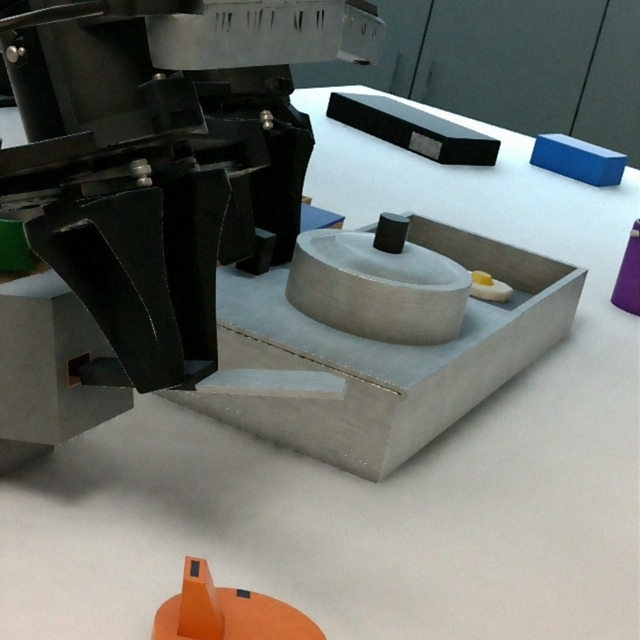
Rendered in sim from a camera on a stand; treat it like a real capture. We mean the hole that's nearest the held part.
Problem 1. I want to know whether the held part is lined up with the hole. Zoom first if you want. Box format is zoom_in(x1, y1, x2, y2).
zoom_in(20, 310, 140, 430)
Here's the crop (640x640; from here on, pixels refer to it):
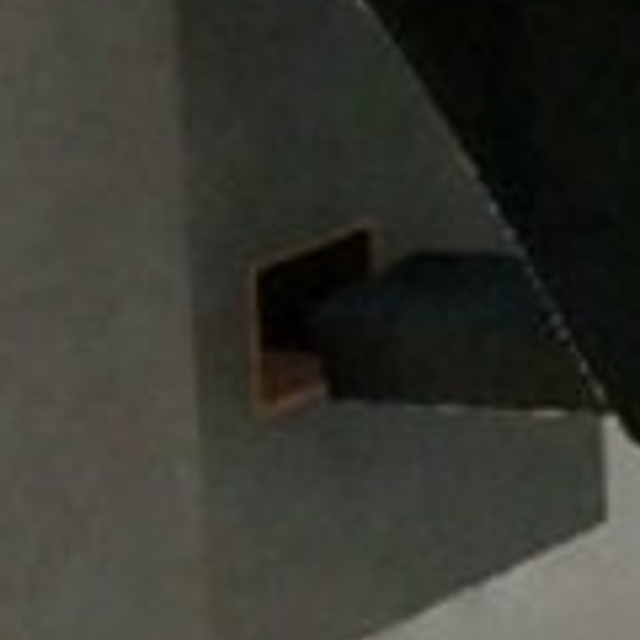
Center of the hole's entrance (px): (316, 316)
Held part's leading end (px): (373, 325)
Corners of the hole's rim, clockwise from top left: (255, 271), (370, 225), (376, 359), (262, 408)
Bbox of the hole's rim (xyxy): [255, 225, 376, 408]
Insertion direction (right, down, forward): [-0.92, -0.07, 0.39]
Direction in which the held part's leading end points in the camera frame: [-0.78, -0.01, 0.63]
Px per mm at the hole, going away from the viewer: 7.5
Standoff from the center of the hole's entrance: 6 mm
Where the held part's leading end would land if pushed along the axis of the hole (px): (300, 318)
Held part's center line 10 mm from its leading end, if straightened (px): (492, 337)

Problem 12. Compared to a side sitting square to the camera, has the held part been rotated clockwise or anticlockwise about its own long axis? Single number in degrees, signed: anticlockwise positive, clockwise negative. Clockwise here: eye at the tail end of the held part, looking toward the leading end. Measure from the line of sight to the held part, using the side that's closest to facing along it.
26

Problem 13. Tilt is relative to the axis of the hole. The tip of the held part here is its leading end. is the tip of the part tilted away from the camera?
yes

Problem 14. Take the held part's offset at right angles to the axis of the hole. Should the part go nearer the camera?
No

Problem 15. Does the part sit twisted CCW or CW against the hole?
It sits twisted 11° CCW.

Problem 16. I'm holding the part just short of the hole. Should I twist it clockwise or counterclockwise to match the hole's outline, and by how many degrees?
Clockwise, 11 degrees.
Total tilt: 16°
